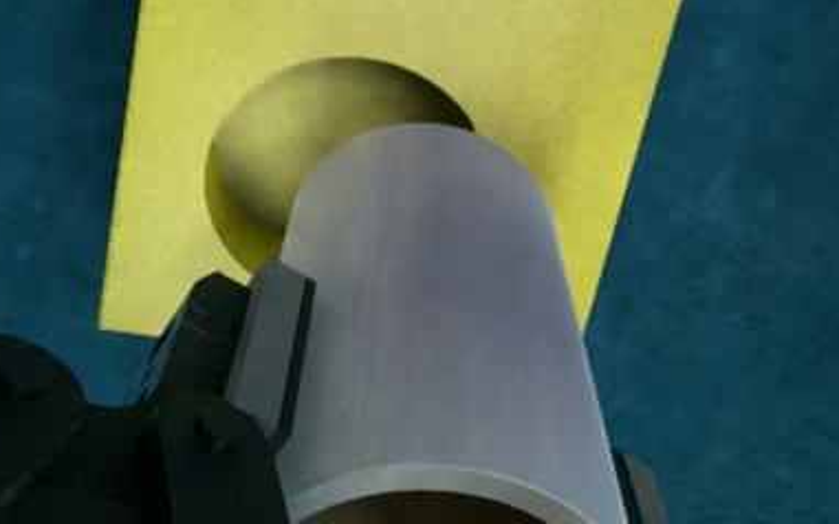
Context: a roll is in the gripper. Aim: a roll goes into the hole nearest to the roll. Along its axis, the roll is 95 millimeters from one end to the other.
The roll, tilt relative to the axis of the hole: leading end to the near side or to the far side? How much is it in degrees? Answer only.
0°
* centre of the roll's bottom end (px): (422, 241)
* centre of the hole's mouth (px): (349, 187)
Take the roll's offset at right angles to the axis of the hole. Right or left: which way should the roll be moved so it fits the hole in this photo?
left
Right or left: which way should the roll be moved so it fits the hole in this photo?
left
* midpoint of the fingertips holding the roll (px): (424, 433)
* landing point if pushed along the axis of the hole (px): (417, 216)
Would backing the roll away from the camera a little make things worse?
Yes
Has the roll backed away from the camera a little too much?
Yes
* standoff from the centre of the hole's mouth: 11.1 mm
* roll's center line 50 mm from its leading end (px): (423, 399)
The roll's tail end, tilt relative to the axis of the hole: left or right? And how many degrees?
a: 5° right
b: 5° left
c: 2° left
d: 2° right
b
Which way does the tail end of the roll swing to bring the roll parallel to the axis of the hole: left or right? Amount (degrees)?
right, 5°
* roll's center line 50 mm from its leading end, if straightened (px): (452, 393)
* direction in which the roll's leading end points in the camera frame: [-0.03, -0.39, 0.92]
